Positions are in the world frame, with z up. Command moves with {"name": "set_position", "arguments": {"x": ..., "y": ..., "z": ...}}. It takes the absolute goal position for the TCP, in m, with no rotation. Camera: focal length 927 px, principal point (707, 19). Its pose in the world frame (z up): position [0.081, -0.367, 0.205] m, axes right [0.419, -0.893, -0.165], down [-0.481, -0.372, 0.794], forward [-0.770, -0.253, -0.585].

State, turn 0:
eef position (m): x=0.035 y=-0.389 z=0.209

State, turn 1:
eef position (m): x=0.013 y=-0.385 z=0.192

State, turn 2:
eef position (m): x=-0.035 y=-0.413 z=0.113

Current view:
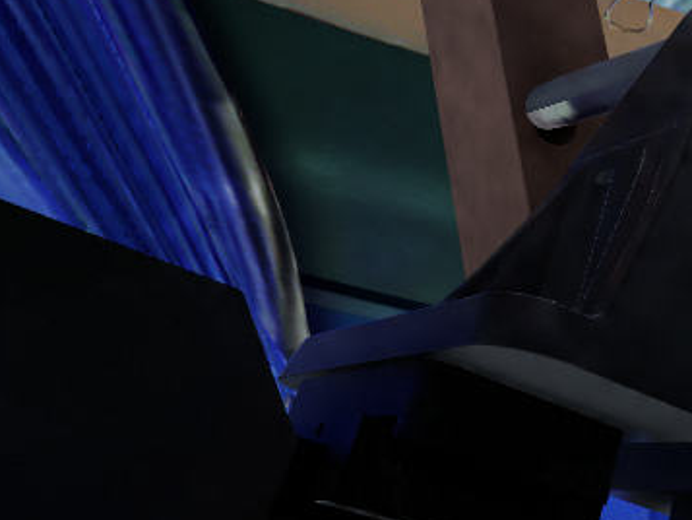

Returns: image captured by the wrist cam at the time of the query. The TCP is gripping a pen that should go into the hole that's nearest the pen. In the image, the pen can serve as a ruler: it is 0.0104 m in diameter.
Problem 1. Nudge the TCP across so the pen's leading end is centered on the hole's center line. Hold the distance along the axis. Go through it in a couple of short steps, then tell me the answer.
Now at x=-0.035 y=-0.413 z=0.113
Move by x=-0.001 y=-0.004 z=0.001
x: -0.035 - 0.001 = -0.036
y: -0.413 - 0.004 = -0.417
z: 0.113 + 0.001 = 0.114
So: {"name": "set_position", "arguments": {"x": -0.036, "y": -0.417, "z": 0.114}}
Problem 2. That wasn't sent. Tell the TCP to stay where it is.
{"name": "set_position", "arguments": {"x": -0.035, "y": -0.413, "z": 0.113}}
